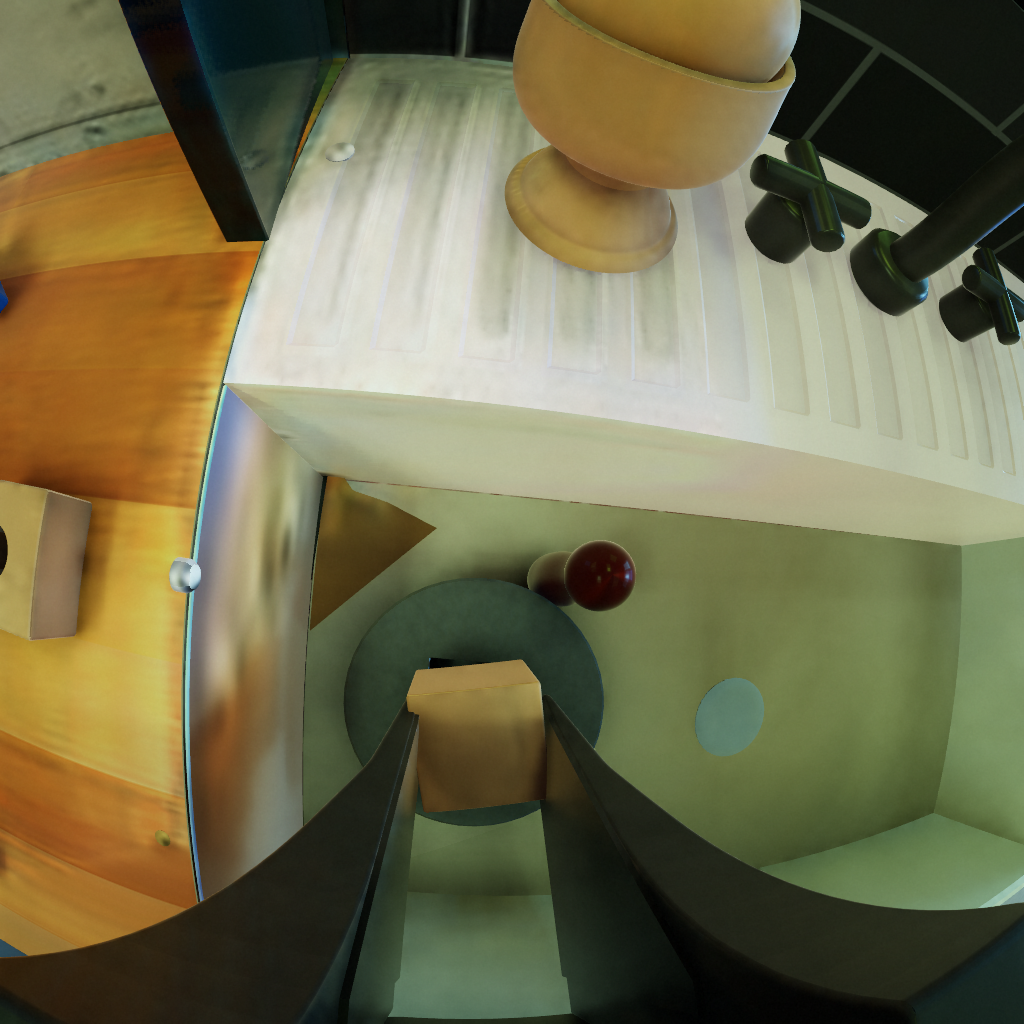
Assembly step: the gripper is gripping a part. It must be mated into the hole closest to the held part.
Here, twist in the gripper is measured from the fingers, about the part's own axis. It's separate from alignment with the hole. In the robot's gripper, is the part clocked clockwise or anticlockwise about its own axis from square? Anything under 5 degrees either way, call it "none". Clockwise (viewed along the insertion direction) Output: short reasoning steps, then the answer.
Across its leading end, its midline runs from (421, 720) to (528, 708)
Square in the fingers, that would run from (421, 712) to (528, 716)
So it's rolled about 9° anticlockwise
Answer: Anticlockwise
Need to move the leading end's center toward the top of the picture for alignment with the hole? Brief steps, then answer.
Leading end at (475, 715), hole at (475, 709)
Gap along the axis ≈ 13.4 mm
Pushed straight in, it lands at (472, 704)
Its miss has a component of 5.0 px toward the top of the picture
Scale that way ≈ 3.15 px/mm
Offset = 5.0 / 3.15 = 1.6 mm
Answer: No
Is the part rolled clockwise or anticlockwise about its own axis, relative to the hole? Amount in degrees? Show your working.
Across its leading end, its midline runs from (421, 720) to (528, 708)
Matched to the hole, that would run from (421, 710) to (528, 718)
So it's rolled about 11° anticlockwise
Answer: 11 degrees anticlockwise
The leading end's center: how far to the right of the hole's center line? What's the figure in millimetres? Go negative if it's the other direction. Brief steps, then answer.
Leading end at (475, 715), hole at (475, 709)
Gap along the axis ≈ 13.4 mm
Pushed straight in, it lands at (472, 704)
Its miss has a component of 2.9 px to the left
Scale that way ≈ 3.31 px/mm
Offset = 2.9 / 3.31 = 0.9 mm
Answer: -0.9
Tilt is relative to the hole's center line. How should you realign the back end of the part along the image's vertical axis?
Tilt it up
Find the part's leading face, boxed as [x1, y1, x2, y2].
[415, 658, 532, 767]
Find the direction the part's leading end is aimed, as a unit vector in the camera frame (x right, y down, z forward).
[-0.11, 0.11, 0.99]
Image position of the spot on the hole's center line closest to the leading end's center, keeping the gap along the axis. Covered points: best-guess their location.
(478, 720)
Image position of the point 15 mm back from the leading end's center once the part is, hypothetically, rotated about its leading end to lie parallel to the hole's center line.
(478, 729)
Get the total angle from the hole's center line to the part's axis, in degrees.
2
